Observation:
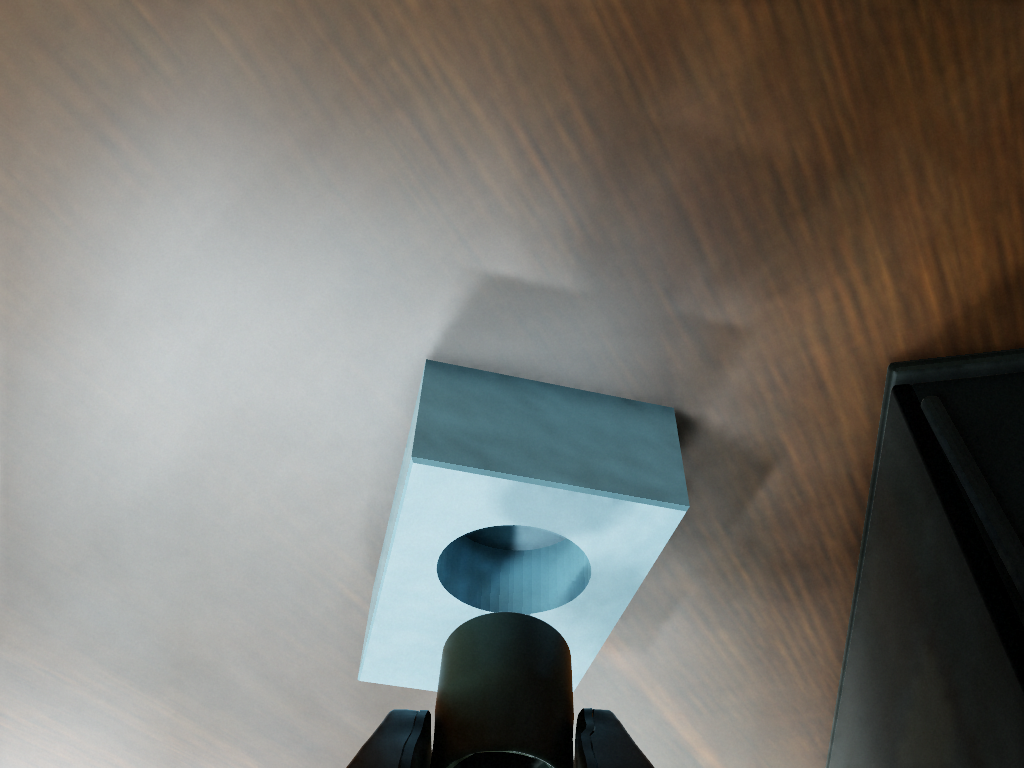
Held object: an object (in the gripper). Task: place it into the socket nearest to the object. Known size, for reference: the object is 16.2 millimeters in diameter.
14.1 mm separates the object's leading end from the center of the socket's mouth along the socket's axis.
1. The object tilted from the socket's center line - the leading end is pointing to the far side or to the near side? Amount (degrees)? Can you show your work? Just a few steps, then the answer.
If it were straight, the object would be seen about 61° from end-on
It's seen about 46° from end-on
Its tail end leans 61 - 46 = 15° to the near side, so its leading end points to the far side
Answer: 15° to the far side
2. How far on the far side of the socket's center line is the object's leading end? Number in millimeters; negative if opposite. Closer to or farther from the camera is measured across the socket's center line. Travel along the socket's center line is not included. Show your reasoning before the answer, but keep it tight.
Leading end at (506, 657), socket at (513, 572)
Gap along the axis ≈ 14.1 mm
Pushed straight in, it lands at (509, 562)
Its miss has a component of 10.2 px to the near side
Scale that way ≈ 4.18 px/mm
Offset = 10.2 / 4.18 = 2.4 mm
Answer: -2.4
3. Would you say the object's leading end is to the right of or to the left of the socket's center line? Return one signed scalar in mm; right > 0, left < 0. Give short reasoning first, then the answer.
Leading end at (506, 657), socket at (513, 572)
Gap along the axis ≈ 14.1 mm
Pushed straight in, it lands at (509, 562)
Its miss has a component of 4.3 px left
Scale that way ≈ 7.25 px/mm
Offset = 4.3 / 7.25 = 0.6 mm
Answer: -0.6
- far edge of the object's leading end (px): (505, 702)
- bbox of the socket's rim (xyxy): [436, 525, 591, 614]
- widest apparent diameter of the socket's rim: 155 px
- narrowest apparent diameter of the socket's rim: 89 px
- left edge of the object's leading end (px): (442, 655)
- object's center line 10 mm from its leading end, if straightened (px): (503, 736)
